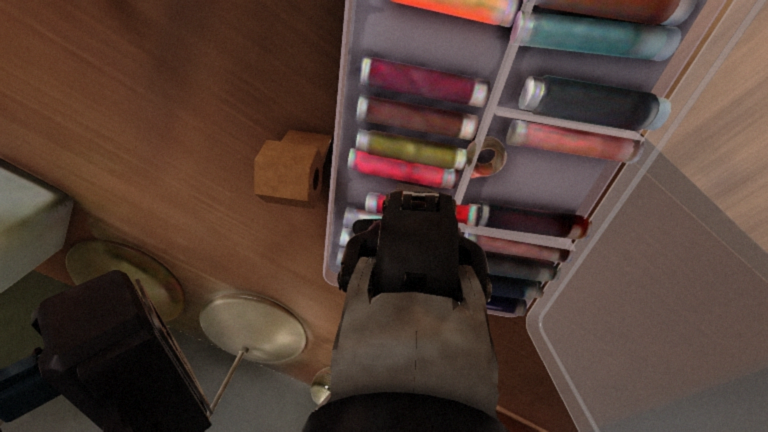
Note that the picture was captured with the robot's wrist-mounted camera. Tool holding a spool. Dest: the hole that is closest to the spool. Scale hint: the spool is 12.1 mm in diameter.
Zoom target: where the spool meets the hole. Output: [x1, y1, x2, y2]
[300, 130, 430, 260]
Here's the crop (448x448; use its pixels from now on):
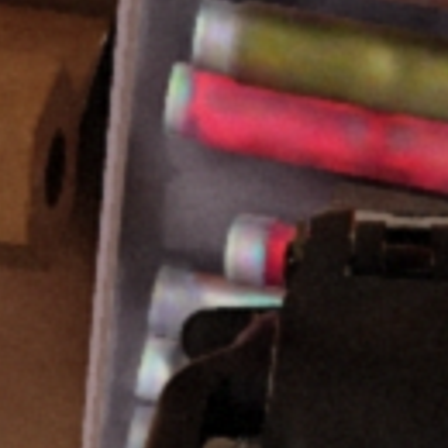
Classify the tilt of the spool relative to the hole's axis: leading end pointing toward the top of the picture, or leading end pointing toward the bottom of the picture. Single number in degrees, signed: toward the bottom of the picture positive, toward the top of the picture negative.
1
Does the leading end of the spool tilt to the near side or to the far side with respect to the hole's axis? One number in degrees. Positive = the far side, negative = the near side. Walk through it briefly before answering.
If it were straight, the spool would be seen about 87° from end-on
It's seen about 75° from end-on
Its rear end leans 87 - 75 = 12° to the near side, so its leading end points to the far side
Final answer: 12
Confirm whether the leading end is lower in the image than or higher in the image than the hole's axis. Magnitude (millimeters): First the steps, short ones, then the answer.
Leading end at [235, 249], hole at [55, 169]
Gap along the axis ≈ 31.8 mm
Pushed straight in, it lands at [49, 223]
Its miss has a component of 55.1 px toward the bottom of the picture
Scale that way ≈ 5.94 px/mm
Offset = 55.1 / 5.94 = 9.3 mm
Final answer: 9.3 mm lower
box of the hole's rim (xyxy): [45, 128, 65, 209]
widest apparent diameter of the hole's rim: 81 px
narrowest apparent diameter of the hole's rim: 18 px
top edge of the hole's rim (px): [60, 128]
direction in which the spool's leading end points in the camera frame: [-0.97, -0.13, 0.20]
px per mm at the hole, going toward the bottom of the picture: 6.0
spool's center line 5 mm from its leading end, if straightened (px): [264, 253]
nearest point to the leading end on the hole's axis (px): [243, 195]
